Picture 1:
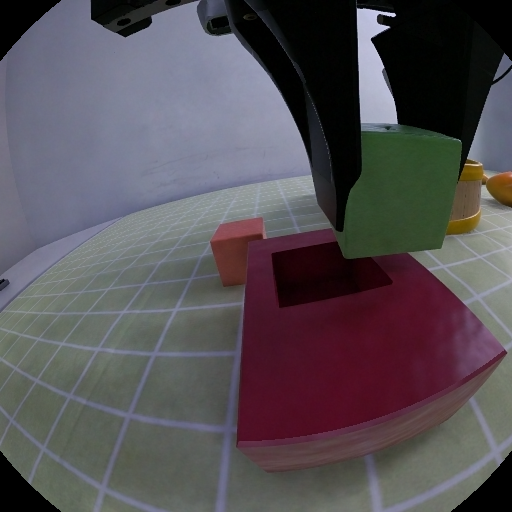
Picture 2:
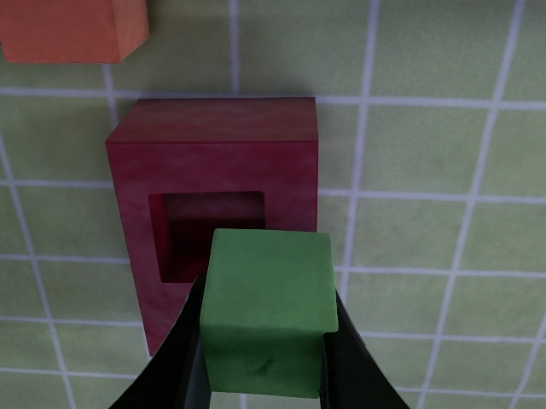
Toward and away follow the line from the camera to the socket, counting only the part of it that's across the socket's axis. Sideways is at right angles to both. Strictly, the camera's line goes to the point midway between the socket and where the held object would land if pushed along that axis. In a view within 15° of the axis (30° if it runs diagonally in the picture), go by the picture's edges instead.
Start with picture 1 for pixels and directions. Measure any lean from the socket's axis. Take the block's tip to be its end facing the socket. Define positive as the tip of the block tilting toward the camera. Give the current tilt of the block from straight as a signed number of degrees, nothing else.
-7
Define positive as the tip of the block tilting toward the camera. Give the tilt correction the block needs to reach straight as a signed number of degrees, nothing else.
7
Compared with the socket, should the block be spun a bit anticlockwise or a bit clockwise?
anticlockwise
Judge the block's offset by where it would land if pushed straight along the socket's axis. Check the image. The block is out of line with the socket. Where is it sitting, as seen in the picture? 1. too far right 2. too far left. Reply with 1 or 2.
1
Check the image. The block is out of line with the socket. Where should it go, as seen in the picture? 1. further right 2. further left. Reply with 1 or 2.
2
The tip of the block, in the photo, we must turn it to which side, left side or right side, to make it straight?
right
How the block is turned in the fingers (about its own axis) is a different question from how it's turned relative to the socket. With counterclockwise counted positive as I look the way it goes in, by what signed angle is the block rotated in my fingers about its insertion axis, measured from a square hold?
-7°
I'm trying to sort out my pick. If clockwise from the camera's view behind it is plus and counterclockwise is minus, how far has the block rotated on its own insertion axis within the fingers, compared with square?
7°
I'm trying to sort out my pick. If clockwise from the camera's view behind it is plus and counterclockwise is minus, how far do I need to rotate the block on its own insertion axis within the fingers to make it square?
-7°
